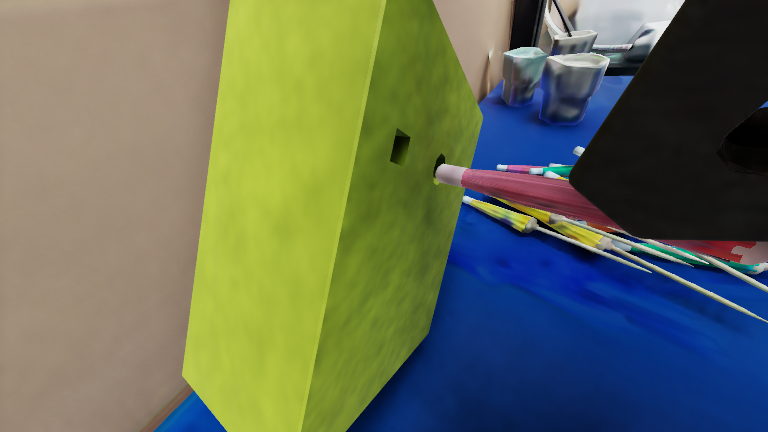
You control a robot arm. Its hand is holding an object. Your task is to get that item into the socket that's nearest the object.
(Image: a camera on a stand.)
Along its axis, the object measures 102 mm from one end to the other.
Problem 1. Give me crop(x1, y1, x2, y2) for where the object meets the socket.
crop(370, 40, 580, 250)
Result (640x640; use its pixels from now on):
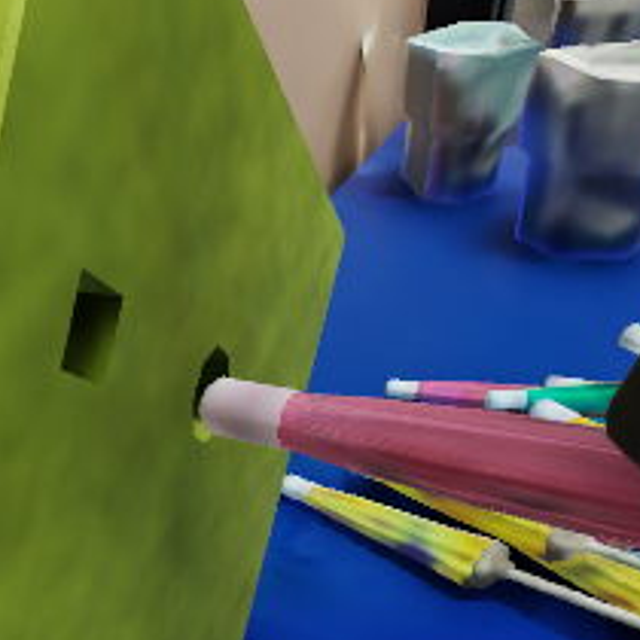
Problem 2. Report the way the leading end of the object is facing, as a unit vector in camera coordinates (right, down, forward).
[-0.71, -0.29, 0.65]
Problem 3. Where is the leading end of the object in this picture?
(208, 404)
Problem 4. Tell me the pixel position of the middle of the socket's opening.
(211, 394)
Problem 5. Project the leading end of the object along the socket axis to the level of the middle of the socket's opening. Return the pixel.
(180, 399)
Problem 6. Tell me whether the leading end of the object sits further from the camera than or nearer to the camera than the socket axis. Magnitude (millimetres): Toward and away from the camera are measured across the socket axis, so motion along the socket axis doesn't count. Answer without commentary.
nearer, 8 mm
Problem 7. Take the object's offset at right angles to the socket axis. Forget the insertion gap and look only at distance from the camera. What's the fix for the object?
Move it away from the camera.
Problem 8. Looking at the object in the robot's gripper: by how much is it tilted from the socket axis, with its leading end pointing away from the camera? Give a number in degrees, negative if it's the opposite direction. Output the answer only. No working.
12
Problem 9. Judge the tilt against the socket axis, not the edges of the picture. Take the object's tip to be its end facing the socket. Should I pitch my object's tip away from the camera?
No.
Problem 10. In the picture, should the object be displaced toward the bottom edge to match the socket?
No
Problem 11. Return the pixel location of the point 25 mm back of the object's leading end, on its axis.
(518, 467)
